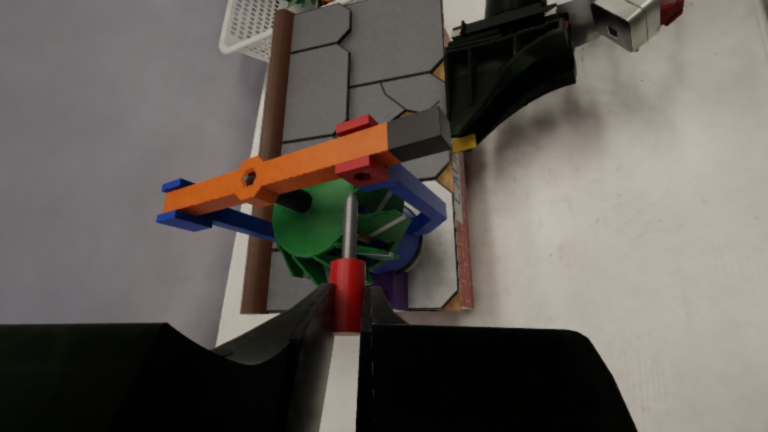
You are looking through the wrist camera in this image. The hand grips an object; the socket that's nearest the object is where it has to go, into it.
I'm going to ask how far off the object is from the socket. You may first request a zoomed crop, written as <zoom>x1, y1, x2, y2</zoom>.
<zoom>280, 140, 410, 270</zoom>
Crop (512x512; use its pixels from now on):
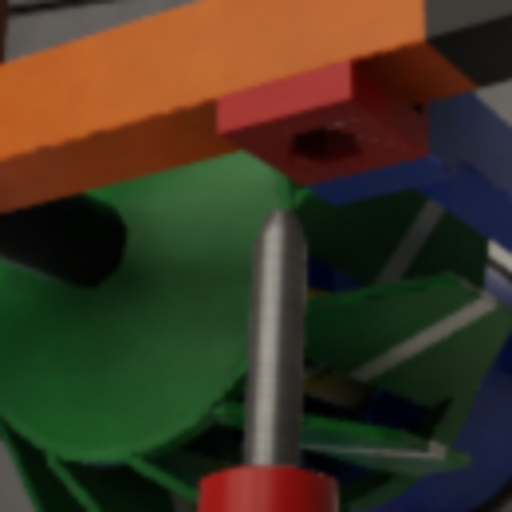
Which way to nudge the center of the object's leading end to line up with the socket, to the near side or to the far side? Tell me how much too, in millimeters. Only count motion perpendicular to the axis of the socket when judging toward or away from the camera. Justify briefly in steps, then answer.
Leading end at (281, 213), socket at (324, 145)
Gap along the axis ≈ 8.8 mm
Pushed straight in, it lands at (281, 142)
Its miss has a component of 3.0 px to the near side
Scale that way ≈ 3.54 px/mm
Offset = 3.0 / 3.54 = 0.8 mm
=> 0.8 mm to the far side
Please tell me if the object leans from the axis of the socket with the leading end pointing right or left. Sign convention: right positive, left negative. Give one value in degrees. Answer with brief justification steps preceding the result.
Leading end at (281, 213)
30 mm back along its center line: (271, 467)
If it were straight, that would be at (281, 474)
The difference has a component of 9.5 px left
At about 9.44 px/mm, that's 9.5 / 9.44 = 1.0 mm
Its tail end leans asin(1.0 / 30) = 2° that way, so its leading end points right
=> 2
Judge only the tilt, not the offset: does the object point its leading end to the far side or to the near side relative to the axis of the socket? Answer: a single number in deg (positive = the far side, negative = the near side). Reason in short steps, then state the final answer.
Leading end at (281, 213)
30 mm back along its center line: (271, 467)
If it were straight, that would be at (281, 474)
The difference has a component of 5.7 px to the near side
At about 1.84 px/mm, that's 5.7 / 1.84 = 3.1 mm
Its tail end leans asin(3.1 / 30) = 6° that way, so its leading end points to the far side
=> 6
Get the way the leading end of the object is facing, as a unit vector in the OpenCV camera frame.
[0.00, -0.91, 0.41]
